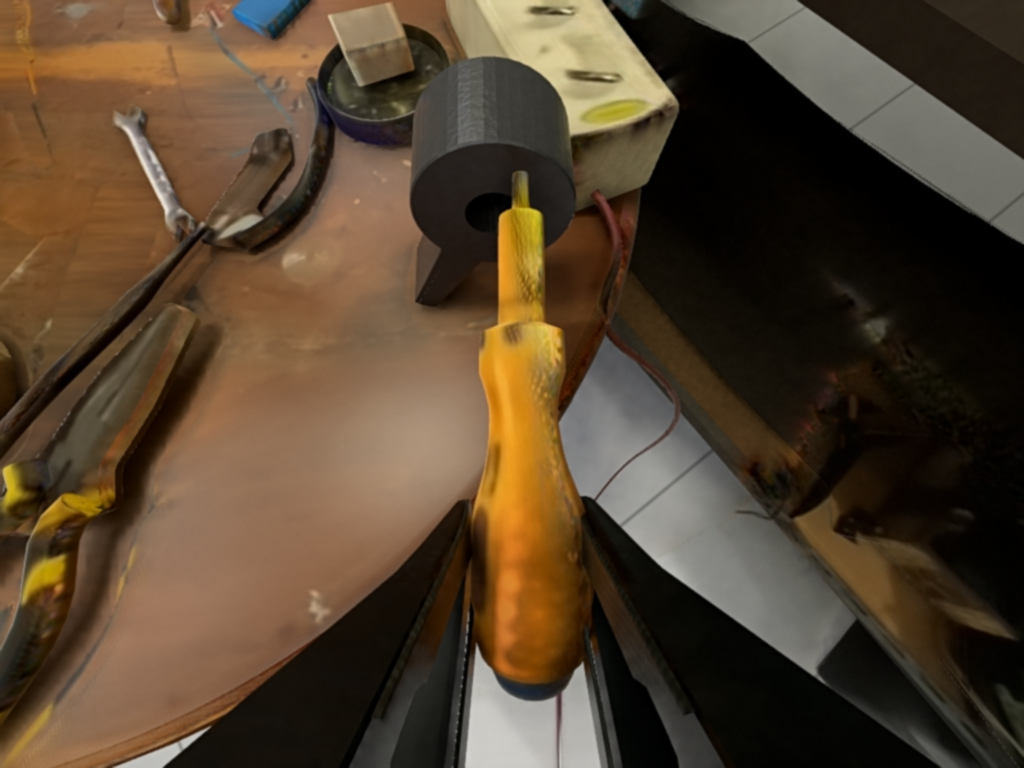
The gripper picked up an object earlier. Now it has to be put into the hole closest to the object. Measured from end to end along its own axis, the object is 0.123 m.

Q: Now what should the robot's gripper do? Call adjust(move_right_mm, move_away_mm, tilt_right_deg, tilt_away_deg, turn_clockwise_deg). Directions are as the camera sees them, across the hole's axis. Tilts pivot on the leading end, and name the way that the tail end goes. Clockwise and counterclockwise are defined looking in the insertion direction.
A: adjust(-7.7, 17.8, 1, -14, 0)

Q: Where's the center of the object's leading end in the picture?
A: x=520, y=175

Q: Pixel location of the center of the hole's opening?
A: x=494, y=215

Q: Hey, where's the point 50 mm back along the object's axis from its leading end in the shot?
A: x=523, y=372

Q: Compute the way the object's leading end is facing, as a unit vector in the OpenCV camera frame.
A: [-0.02, -1.00, 0.03]

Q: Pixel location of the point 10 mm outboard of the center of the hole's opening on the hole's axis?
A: x=494, y=243

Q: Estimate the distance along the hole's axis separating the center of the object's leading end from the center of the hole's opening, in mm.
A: 3.6 mm

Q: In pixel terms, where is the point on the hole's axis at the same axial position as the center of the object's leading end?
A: x=494, y=225

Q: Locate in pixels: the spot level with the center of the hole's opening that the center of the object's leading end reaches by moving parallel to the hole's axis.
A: x=519, y=164
